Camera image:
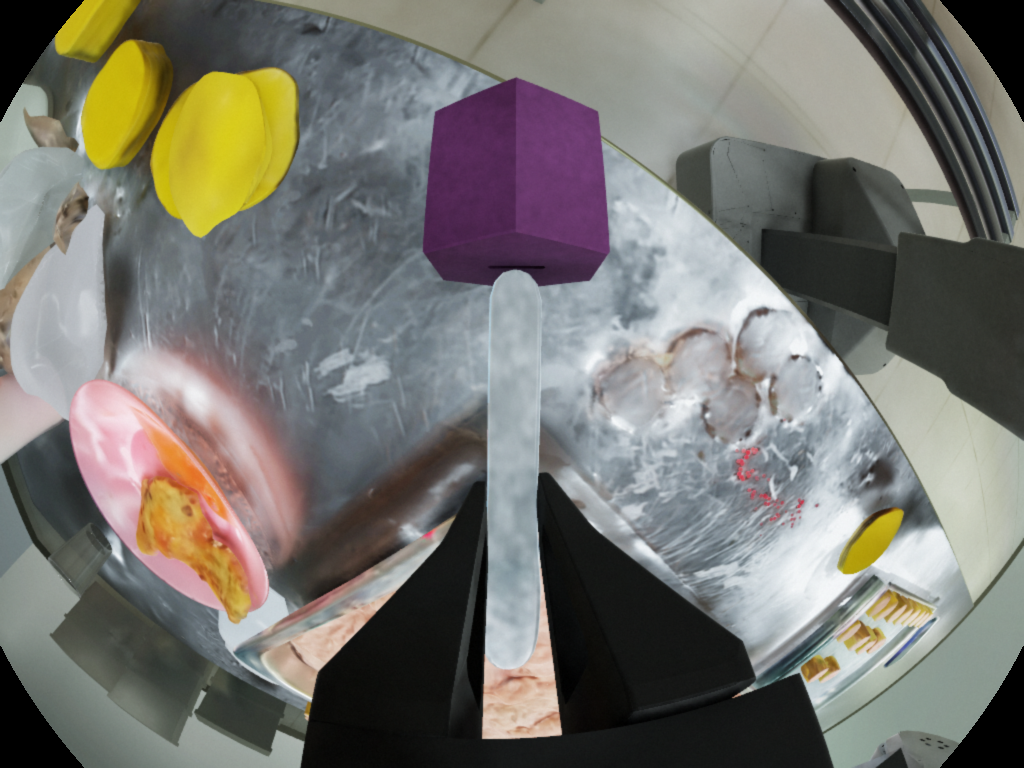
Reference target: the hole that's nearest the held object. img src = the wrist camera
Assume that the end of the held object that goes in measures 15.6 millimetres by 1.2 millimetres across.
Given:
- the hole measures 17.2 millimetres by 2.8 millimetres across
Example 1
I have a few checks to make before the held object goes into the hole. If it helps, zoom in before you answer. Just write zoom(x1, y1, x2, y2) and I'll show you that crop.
zoom(440, 250, 710, 520)
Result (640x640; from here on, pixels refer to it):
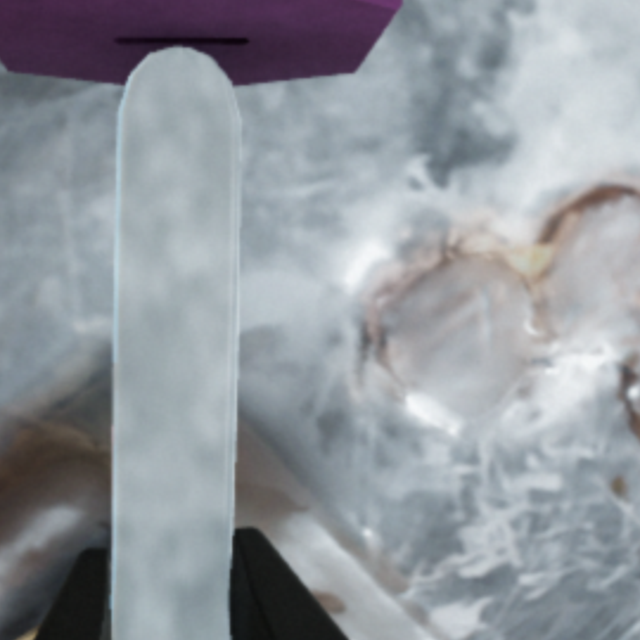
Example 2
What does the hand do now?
Turn the held object 9 degrees counterclockwise, as seen from its rear end. Move the held object 2.2 mm toward the camera. Then slide it straight in.
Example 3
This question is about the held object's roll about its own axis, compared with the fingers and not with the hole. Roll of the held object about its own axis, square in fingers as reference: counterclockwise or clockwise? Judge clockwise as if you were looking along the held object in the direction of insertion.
clockwise
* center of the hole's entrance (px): [181, 40]
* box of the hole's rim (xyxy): [111, 37, 250, 44]
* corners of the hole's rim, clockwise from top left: [111, 37], [250, 38], [248, 44], [113, 44]
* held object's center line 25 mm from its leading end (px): [177, 242]
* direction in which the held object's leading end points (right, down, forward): [0.02, -1.00, 0.01]
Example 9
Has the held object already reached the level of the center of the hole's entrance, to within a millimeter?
yes
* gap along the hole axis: 0.4 mm
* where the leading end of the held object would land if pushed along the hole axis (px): [180, 45]
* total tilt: 1 degree
